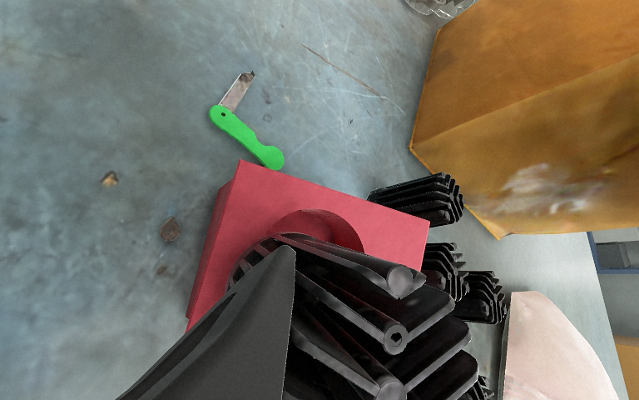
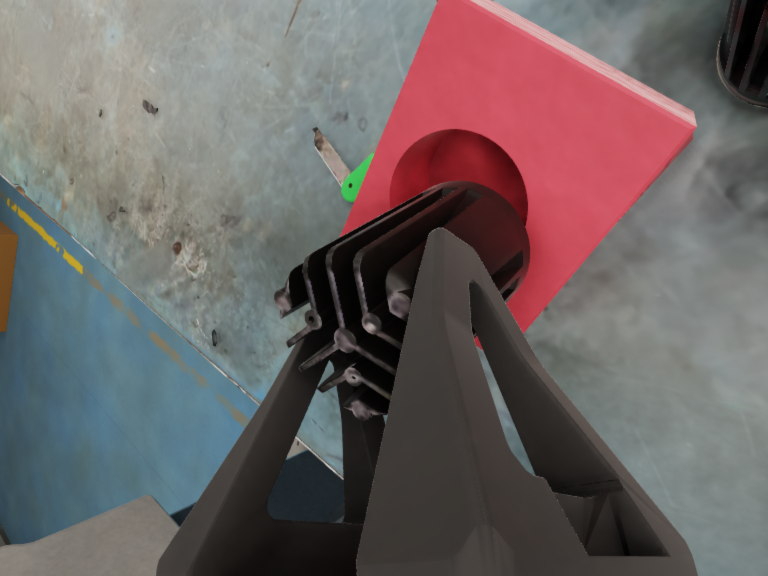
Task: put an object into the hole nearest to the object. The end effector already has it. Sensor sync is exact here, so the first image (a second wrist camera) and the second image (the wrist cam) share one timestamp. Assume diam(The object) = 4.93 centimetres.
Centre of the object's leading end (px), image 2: (461, 249)
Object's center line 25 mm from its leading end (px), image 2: (432, 271)

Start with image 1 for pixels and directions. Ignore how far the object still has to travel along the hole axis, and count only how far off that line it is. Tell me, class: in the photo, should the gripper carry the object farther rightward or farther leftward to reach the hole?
It should carry it farther rightward.

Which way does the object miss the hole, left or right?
left
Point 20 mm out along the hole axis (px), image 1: (328, 276)

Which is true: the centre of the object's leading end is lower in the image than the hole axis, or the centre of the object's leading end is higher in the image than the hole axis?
Lower

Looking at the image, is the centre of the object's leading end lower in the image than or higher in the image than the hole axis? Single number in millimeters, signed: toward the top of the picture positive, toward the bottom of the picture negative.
-8
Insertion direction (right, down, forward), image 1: [-0.31, 0.06, 0.95]
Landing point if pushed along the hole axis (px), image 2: (465, 245)

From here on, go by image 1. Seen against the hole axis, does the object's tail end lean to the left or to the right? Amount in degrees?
2° right

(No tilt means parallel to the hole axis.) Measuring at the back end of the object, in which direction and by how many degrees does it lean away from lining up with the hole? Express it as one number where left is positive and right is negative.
-2°
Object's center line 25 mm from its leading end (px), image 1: (303, 308)
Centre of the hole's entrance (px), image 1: (313, 267)
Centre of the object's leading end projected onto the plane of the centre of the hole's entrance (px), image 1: (284, 288)
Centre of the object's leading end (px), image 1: (286, 290)
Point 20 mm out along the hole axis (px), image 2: (430, 220)
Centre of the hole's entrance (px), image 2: (453, 206)

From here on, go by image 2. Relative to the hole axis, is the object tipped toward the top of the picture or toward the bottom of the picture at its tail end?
Up
